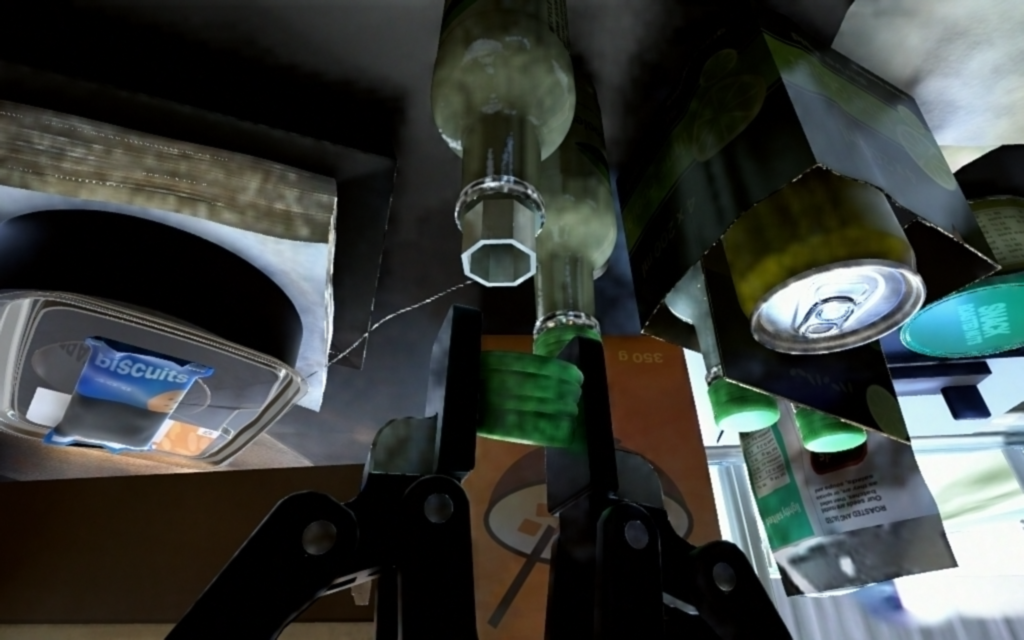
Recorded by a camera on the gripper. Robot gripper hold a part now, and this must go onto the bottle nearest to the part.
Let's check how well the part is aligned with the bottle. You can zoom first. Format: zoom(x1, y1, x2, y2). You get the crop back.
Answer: zoom(340, 110, 740, 510)
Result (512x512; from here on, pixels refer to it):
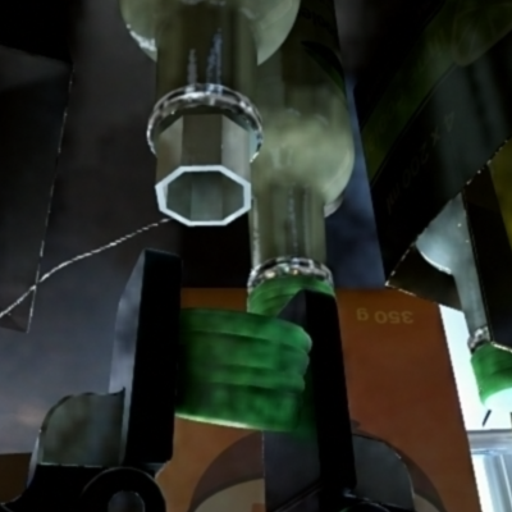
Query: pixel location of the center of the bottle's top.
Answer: (204, 197)
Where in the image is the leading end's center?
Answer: (238, 322)
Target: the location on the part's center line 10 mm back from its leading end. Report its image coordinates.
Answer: (230, 379)
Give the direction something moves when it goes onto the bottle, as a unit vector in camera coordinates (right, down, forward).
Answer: [0.01, -0.84, 0.54]
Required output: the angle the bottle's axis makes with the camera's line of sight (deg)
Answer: 51.1
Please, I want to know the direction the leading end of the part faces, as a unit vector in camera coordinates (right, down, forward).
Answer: [0.15, -0.96, 0.23]
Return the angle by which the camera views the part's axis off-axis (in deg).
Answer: 81.1
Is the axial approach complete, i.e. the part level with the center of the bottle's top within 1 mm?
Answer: no
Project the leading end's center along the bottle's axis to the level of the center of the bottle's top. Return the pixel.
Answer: (237, 182)
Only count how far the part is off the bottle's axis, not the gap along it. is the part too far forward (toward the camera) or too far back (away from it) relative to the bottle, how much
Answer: too far forward, 5 mm
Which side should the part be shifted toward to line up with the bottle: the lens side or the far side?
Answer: the far side
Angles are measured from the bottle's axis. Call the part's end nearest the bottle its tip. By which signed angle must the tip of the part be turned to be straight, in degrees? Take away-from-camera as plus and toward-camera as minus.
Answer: +19.8°
